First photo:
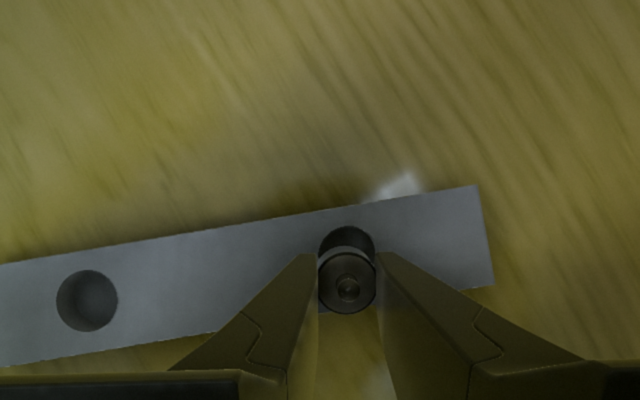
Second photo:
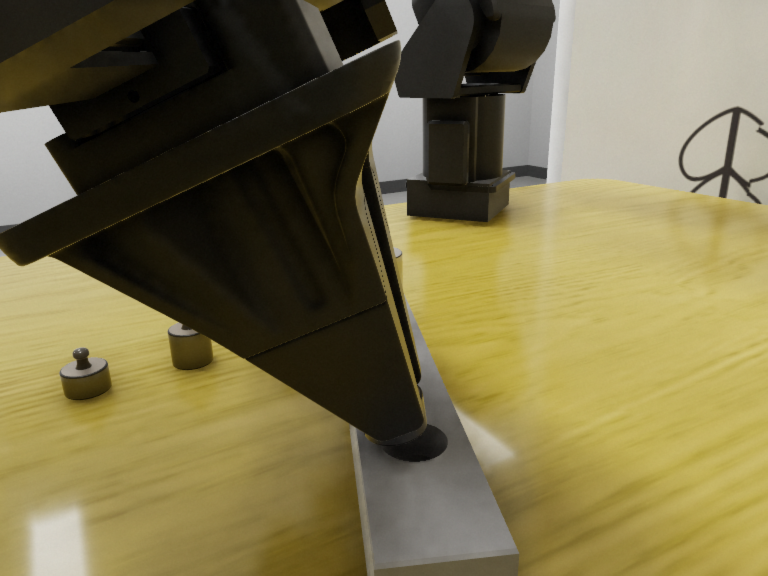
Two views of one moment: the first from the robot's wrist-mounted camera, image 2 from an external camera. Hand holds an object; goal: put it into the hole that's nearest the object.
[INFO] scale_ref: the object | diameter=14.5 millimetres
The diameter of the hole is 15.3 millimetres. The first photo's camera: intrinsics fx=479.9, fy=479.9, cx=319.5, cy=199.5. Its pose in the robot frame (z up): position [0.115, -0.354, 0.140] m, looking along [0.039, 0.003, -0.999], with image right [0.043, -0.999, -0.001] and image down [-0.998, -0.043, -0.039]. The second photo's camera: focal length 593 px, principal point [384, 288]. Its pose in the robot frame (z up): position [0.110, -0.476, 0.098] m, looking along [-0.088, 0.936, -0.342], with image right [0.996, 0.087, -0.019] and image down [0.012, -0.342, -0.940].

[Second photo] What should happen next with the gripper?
Tilt the object's rear end 8 degrees right, pivoting on its leading end. Shift the object 4.1 mm right and 1.4 mm toward the camera. Then push it straight in.
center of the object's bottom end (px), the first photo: [343, 274]
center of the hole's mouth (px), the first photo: [348, 256]
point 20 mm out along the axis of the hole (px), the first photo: [354, 264]
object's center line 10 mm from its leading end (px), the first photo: [347, 285]
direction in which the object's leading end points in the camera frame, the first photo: [-0.03, -0.09, 1.00]
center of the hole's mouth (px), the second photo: [413, 440]
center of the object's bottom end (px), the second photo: [395, 427]
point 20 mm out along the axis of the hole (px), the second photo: [413, 361]
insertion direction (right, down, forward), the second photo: [0.02, 0.94, 0.34]
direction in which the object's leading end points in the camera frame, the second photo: [0.15, 0.92, 0.36]
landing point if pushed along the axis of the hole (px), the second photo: [395, 437]
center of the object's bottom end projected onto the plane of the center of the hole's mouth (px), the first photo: [343, 273]
